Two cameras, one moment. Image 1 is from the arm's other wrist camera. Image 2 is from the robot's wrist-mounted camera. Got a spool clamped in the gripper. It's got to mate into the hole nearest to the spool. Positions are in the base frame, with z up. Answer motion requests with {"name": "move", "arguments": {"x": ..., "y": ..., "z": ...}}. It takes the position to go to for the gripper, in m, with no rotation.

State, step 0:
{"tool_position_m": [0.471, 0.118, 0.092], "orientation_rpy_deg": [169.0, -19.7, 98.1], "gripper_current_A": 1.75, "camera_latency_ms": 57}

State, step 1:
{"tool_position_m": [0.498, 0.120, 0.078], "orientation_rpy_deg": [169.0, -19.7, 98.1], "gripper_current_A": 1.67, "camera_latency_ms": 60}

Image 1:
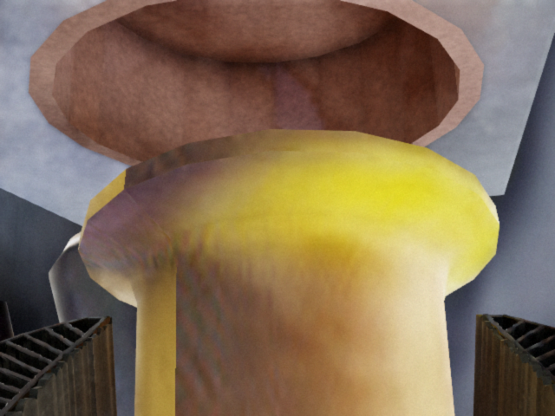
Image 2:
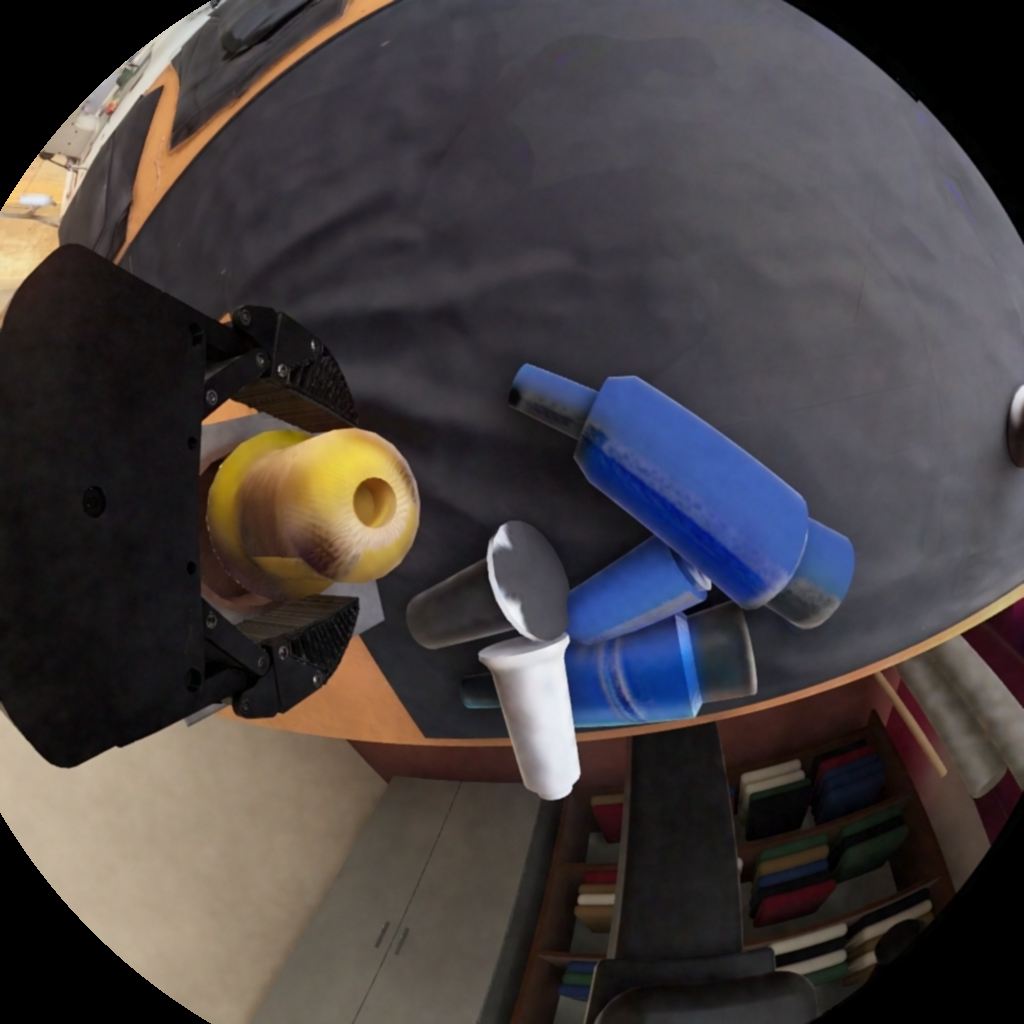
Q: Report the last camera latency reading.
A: 60 ms
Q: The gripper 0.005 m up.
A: {"name": "move", "arguments": {"x": 0.498, "y": 0.120, "z": 0.083}}
